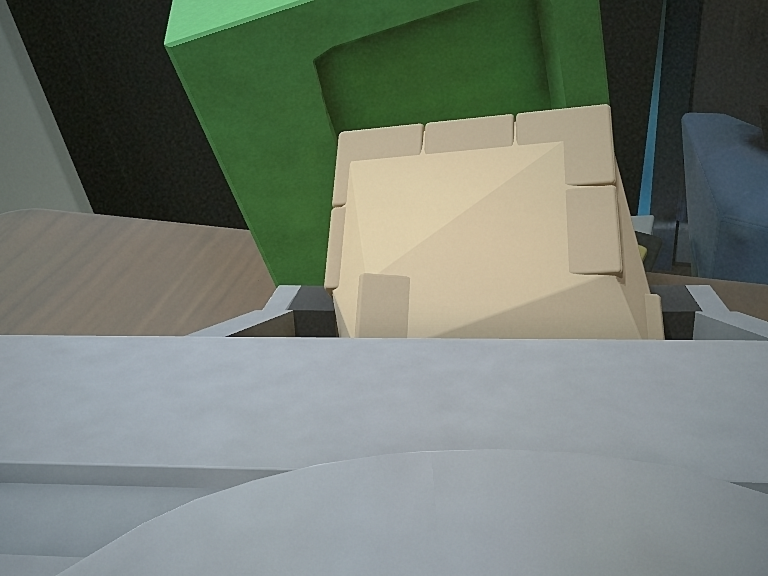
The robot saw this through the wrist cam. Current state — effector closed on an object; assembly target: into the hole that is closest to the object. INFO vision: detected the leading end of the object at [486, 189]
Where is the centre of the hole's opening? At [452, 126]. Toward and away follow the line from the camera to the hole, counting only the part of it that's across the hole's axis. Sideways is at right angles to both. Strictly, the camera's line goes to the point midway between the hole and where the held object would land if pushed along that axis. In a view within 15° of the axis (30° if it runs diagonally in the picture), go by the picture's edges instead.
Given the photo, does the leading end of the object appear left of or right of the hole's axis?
Right
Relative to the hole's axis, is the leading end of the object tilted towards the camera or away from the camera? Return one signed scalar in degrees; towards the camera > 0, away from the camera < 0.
+21
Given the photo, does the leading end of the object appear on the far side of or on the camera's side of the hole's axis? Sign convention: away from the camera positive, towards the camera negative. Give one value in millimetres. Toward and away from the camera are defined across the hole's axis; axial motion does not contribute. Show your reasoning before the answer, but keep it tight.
Leading end at [486, 189], hole at [452, 126]
Gap along the axis ≈ 29.5 mm
Pushed straight in, it lands at [459, 131]
Its miss has a component of 7.3 px away from the camera
Scale that way ≈ 3.42 px/mm
Offset = 7.3 / 3.42 = 2.1 mm
Final answer: +2.1
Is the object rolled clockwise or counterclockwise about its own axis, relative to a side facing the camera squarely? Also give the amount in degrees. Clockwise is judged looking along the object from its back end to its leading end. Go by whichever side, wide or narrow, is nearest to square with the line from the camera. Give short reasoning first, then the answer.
Across its leading end, its midline runs from [371, 198] to [610, 178]
Square to the camera, that would run from [368, 190] to [609, 187]
So it's rolled about 8° counterclockwise
Final answer: 8° counterclockwise
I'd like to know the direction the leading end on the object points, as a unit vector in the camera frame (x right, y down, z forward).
[0.06, -0.91, 0.42]
